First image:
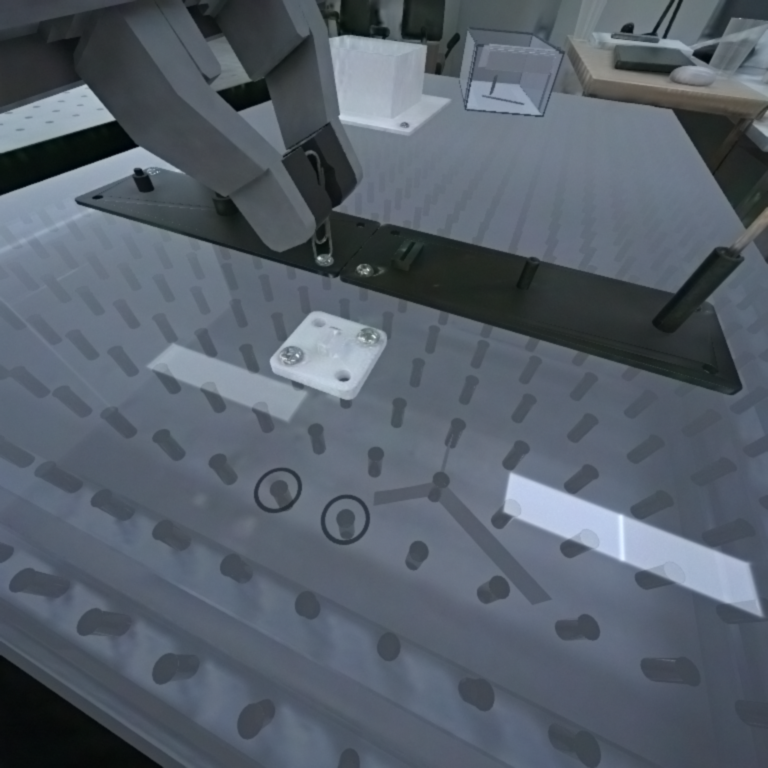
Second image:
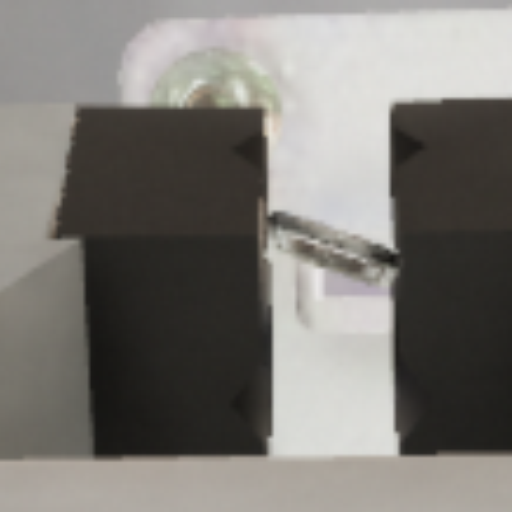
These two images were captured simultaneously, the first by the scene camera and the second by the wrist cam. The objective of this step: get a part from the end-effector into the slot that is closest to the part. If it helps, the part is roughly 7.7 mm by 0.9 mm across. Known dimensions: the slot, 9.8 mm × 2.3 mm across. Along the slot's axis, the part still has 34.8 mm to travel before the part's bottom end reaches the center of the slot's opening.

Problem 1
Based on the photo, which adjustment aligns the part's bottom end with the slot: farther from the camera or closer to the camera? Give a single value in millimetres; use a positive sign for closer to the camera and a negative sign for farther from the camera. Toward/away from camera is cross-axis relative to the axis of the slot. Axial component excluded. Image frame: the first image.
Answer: 0.2
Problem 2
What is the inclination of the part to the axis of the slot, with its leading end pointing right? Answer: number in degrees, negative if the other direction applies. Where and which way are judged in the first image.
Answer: 2.2
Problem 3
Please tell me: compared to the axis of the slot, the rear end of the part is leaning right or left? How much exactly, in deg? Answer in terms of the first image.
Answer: 2.2° left
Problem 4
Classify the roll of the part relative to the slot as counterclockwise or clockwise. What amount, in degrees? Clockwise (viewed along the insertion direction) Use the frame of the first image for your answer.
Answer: 21.0° clockwise
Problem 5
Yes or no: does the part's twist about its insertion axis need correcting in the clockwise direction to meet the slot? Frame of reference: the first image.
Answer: No
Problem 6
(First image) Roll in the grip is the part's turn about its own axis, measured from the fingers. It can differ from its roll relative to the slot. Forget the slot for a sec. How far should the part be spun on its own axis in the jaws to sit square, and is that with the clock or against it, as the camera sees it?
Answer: 20.5 degrees against the clock
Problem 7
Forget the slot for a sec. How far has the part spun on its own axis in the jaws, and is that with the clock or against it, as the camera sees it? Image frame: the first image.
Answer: 20.5 degrees with the clock
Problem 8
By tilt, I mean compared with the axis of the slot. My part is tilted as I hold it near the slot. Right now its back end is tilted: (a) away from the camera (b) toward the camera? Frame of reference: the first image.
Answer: b
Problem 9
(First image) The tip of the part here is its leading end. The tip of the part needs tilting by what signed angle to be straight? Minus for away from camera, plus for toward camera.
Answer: +4.8°
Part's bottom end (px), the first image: [324, 262]
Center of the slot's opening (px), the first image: [330, 336]
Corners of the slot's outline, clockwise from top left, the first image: [333, 328], [337, 330], [327, 344], [322, 343]
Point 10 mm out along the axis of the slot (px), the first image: [328, 318]
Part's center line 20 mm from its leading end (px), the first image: [317, 205]
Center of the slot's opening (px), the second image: [381, 281]
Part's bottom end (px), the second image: [329, 262]
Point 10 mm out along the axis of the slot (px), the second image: [370, 278]
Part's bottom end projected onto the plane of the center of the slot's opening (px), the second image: [375, 275]
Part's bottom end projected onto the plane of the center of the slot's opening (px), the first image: [331, 336]
